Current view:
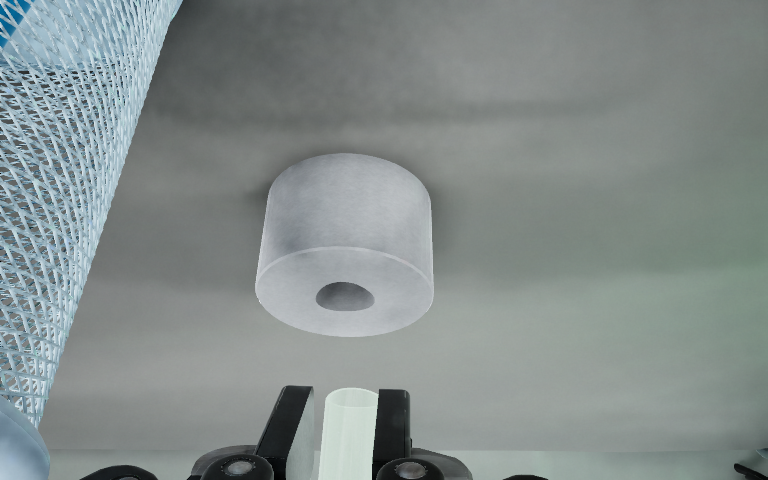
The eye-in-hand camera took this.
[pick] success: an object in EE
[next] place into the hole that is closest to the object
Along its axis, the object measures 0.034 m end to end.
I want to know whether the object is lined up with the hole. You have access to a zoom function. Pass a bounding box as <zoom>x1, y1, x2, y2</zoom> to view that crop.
<zoom>230, 210, 500, 480</zoom>
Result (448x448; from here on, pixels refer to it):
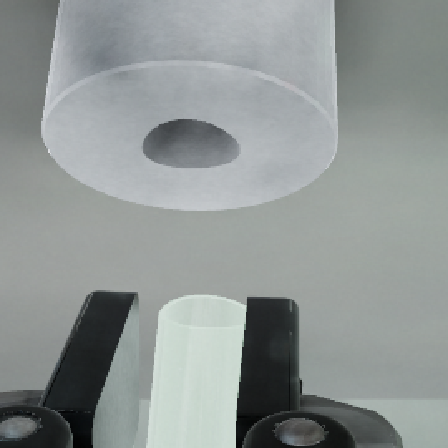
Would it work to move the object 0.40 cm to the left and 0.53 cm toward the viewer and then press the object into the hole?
Yes. It's already straight, so go ahead.
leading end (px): [207, 313]
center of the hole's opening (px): [190, 145]
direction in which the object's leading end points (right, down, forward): [0.04, -0.83, 0.55]
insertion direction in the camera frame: [0.02, -0.82, 0.57]
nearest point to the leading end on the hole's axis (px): [181, 299]
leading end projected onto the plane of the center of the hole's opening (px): [214, 162]
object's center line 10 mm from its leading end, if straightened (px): [205, 378]
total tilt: 1.7°
